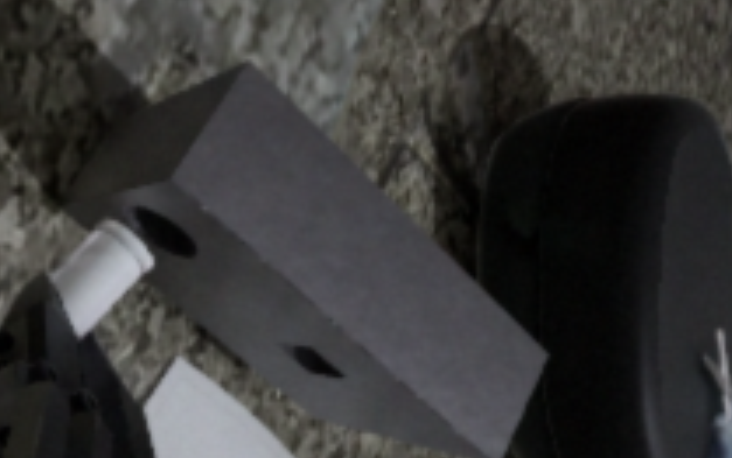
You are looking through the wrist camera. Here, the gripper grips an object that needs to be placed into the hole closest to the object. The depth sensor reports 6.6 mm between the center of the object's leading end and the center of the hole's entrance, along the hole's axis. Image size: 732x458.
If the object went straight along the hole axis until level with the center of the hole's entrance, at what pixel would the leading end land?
[141, 221]

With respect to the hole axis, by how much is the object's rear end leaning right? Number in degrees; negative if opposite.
-10

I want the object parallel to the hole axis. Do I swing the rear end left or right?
right

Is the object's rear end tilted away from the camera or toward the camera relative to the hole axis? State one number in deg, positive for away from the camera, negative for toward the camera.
3

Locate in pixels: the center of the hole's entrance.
[159, 231]

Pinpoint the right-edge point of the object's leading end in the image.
[153, 264]

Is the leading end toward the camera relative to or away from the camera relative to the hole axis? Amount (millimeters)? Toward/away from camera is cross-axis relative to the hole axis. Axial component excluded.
Hard to tell from this view: somewhere between 8.0 mm toward and 5.0 mm away. A closer look or another angle would help.

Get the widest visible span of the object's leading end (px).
68 px

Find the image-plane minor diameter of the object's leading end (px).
17 px

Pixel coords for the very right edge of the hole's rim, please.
[196, 255]

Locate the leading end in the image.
[128, 241]

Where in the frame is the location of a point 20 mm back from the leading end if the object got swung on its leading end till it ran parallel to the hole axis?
[88, 301]

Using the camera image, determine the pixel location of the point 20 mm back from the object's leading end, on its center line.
[77, 294]
